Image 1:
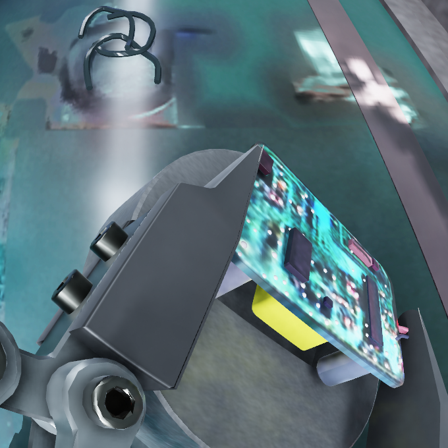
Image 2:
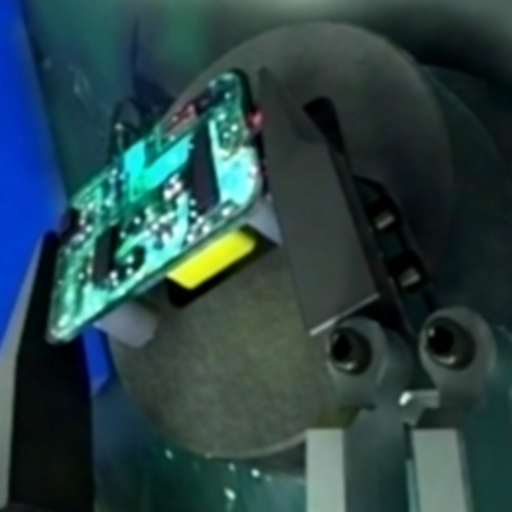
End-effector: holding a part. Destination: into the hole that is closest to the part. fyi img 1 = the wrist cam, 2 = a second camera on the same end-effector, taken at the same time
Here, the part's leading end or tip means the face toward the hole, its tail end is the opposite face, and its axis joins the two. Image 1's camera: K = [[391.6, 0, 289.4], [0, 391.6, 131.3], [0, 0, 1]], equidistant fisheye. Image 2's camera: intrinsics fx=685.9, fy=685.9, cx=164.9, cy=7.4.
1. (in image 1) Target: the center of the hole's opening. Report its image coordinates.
(286, 300)

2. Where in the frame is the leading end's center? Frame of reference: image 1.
(272, 304)

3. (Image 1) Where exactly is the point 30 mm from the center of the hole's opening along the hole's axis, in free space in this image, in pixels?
(372, 265)

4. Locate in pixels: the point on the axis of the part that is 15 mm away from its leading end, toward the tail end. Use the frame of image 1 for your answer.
(318, 282)

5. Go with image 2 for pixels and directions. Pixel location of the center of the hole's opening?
(245, 204)

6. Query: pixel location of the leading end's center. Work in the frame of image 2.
(212, 246)

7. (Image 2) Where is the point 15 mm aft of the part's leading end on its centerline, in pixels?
(165, 215)

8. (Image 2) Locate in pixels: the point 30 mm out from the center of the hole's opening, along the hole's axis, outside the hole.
(155, 151)

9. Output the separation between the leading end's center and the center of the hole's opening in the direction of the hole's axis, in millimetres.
5

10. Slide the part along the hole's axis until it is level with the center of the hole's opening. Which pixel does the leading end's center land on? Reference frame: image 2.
(227, 253)

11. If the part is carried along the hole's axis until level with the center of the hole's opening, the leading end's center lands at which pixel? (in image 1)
(259, 309)

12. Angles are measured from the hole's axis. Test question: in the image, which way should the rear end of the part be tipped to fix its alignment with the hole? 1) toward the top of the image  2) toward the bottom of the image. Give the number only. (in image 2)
2

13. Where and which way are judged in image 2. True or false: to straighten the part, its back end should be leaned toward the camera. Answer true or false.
true

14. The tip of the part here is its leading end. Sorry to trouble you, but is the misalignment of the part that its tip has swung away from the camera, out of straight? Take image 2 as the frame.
No

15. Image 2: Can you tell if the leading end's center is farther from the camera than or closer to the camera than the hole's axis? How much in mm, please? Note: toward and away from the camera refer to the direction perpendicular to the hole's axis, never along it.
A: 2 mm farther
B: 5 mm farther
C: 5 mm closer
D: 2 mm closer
D

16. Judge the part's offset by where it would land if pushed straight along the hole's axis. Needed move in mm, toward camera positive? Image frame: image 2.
-2 mm

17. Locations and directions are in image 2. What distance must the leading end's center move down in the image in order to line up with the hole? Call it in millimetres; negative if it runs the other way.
-12

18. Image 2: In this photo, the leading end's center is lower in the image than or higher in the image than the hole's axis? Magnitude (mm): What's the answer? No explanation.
12 mm lower

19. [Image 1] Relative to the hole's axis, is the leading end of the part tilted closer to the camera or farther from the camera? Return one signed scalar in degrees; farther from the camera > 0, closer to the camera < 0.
-5
